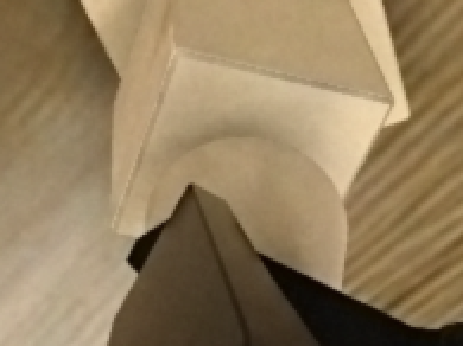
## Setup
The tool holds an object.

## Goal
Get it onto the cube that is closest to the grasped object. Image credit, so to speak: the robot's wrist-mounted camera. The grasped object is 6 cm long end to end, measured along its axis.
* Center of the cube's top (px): (247, 172)
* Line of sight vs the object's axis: 27°
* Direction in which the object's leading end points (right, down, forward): [0.06, -0.32, 0.95]
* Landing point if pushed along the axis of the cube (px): (236, 178)
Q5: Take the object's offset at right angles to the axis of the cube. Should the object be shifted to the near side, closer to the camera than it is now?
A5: Yes
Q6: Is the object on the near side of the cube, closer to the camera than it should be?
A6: No
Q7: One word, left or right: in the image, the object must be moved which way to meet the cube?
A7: right
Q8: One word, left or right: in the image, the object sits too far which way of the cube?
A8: left
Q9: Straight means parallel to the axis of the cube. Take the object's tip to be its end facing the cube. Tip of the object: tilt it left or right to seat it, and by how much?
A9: Left by 5°
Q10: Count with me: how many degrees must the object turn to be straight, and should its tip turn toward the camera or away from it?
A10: 19 degrees, toward the camera.
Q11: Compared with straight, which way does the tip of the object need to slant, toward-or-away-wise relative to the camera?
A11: Toward the camera
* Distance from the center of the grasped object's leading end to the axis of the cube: 1.8 mm
